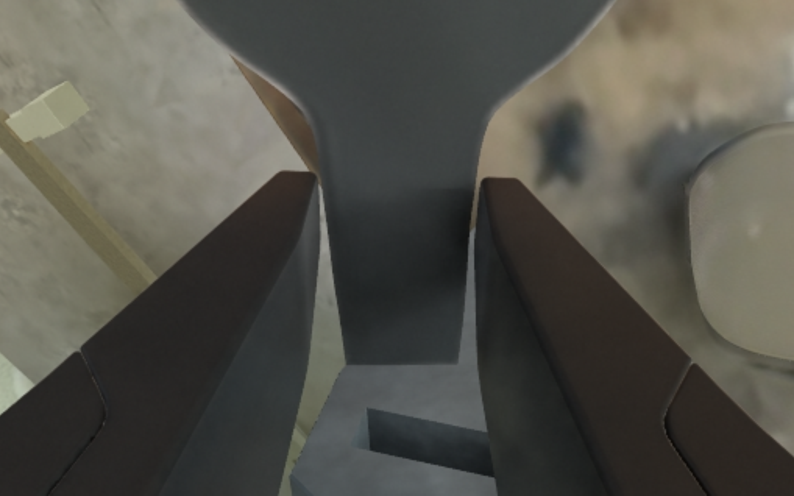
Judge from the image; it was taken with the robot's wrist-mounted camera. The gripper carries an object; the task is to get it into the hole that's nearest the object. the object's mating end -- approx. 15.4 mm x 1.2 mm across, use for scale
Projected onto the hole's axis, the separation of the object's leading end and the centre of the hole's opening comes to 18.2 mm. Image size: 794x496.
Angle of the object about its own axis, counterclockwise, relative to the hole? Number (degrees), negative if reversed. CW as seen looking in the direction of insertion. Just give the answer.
+16
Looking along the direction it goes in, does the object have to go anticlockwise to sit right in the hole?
No
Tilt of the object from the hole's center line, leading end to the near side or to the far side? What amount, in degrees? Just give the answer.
1° to the far side
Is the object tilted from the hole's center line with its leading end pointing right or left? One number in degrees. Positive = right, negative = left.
-1
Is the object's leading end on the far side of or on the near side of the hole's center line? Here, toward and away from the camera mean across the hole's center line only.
near side
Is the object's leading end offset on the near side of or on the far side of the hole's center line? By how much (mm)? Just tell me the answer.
2 mm to the near side
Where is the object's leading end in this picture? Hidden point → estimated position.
x=402, y=361
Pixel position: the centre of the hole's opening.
x=429, y=441
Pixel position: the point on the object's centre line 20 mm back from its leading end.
x=399, y=239
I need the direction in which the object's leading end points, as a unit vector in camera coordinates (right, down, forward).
[-0.02, 0.82, 0.57]
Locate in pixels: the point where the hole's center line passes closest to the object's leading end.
x=427, y=350
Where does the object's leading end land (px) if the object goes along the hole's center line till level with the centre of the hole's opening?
x=406, y=453
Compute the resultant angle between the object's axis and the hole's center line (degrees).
1
